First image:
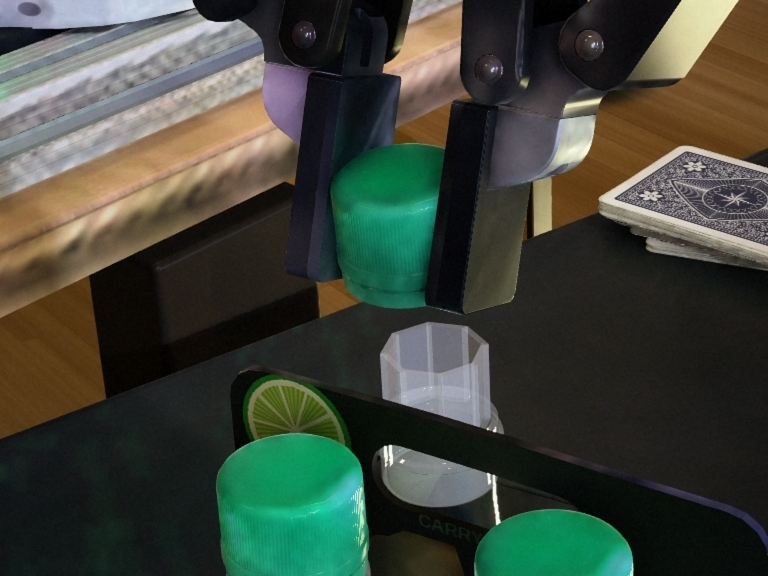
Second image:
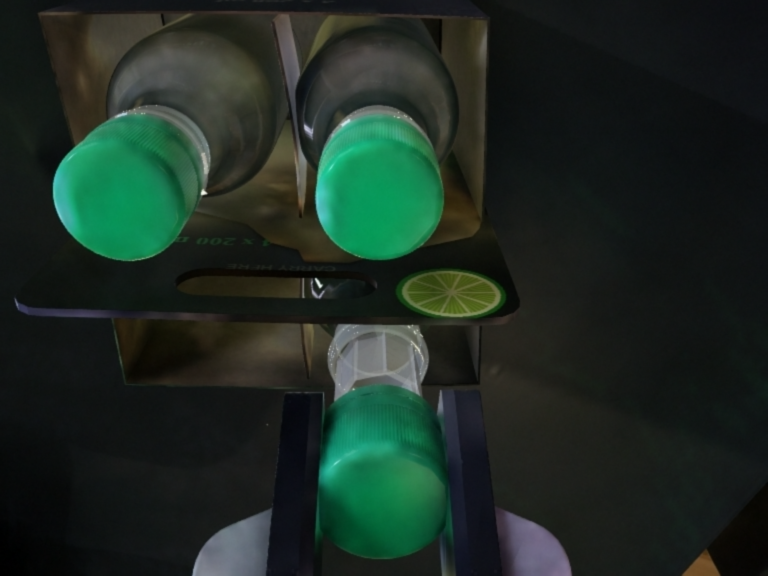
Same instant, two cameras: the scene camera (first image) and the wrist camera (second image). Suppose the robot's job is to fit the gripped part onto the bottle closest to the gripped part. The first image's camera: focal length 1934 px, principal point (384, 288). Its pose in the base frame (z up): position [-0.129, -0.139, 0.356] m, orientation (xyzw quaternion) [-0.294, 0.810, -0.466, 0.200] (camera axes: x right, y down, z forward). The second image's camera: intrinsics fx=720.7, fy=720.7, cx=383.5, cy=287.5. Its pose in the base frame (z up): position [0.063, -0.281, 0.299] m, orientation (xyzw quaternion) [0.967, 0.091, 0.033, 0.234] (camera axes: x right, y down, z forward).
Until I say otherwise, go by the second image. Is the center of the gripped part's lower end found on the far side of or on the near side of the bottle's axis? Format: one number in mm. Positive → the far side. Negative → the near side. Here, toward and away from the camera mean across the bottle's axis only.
-7.7

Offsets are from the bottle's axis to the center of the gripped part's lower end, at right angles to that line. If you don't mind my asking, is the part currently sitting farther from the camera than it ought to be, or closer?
closer

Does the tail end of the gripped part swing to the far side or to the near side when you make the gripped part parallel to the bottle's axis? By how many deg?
far side, 4 degrees

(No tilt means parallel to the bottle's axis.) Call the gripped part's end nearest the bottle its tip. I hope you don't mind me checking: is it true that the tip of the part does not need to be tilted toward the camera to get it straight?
No
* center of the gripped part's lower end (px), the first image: (410, 271)
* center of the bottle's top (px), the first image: (434, 349)
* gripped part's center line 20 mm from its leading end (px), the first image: (400, 177)
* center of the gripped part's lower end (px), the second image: (379, 438)
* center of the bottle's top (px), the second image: (379, 406)
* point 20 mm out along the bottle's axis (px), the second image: (380, 464)
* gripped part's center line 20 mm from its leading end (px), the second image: (383, 503)
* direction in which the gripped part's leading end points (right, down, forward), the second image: [-0.04, -0.39, 0.92]
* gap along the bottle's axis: 20.9 mm
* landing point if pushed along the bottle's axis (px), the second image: (378, 378)
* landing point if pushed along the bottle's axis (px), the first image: (415, 367)
